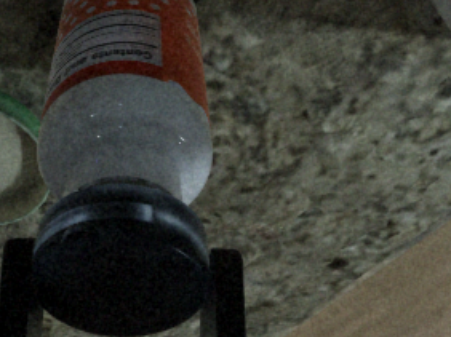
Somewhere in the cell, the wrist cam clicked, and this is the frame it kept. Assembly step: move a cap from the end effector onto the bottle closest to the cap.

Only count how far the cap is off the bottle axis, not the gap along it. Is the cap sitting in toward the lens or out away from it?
in
